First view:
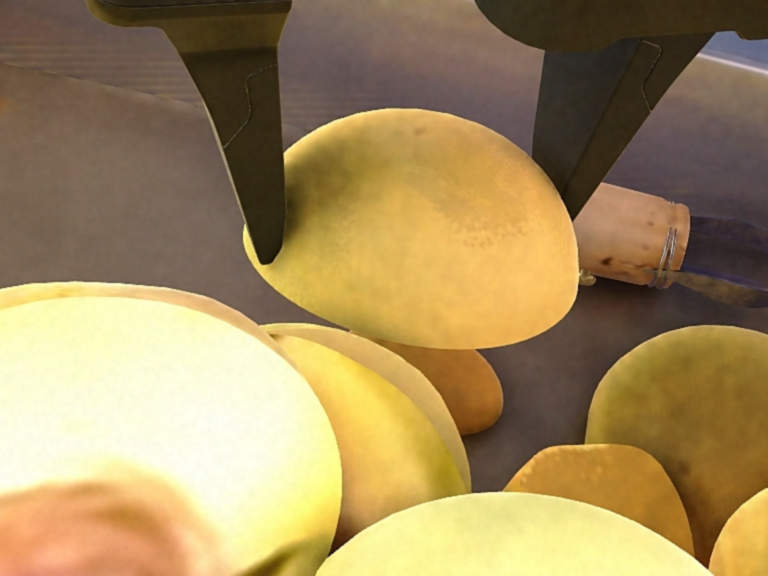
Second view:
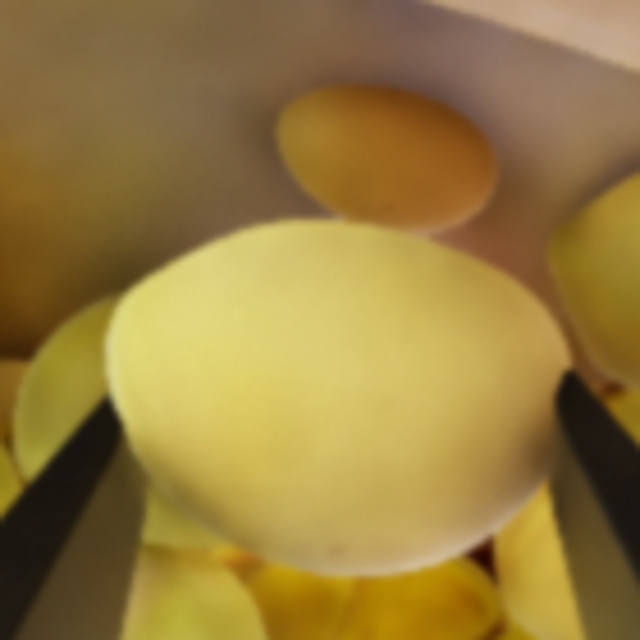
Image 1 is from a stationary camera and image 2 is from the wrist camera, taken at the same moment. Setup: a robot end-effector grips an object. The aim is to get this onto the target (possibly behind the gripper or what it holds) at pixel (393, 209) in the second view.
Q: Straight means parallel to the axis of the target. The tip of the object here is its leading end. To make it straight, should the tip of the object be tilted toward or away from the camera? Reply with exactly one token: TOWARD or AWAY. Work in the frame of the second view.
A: TOWARD
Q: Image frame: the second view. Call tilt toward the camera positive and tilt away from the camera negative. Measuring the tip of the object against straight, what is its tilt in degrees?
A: -8°
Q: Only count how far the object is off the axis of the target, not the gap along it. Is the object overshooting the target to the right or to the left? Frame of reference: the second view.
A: left
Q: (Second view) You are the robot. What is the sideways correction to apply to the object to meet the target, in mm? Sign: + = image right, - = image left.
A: +9 mm
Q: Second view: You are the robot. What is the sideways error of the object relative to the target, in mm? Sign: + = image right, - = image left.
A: -9 mm
